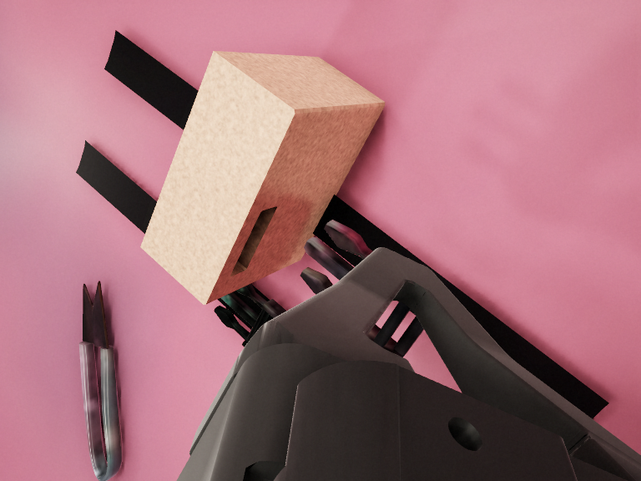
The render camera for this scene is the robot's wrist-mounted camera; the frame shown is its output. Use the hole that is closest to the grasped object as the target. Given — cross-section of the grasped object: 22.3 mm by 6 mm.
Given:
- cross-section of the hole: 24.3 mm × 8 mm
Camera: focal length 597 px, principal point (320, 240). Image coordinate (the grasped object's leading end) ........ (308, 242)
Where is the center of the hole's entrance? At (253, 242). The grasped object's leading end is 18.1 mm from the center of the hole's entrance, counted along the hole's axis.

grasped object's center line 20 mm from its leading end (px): (369, 292)
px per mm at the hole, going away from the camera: 1.3
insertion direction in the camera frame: [-0.75, -0.60, 0.30]
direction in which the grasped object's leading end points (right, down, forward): [-0.75, -0.60, 0.28]
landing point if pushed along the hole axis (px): (257, 201)
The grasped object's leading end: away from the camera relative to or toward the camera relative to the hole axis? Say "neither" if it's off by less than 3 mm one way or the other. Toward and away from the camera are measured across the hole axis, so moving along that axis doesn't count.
toward
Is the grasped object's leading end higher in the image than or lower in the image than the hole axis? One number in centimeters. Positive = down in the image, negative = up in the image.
-0.94
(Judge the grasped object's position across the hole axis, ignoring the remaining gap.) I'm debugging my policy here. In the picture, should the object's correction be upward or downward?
Downward
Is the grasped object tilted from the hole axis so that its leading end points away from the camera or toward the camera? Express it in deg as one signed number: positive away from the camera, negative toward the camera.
-1.2
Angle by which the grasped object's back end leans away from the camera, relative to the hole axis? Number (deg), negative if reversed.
1.2
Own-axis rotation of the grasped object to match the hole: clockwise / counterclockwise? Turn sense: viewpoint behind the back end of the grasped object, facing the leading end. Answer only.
clockwise
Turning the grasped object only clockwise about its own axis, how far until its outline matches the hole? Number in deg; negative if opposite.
6.8
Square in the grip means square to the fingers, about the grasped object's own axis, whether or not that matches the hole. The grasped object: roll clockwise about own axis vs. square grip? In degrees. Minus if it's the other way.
-6.6
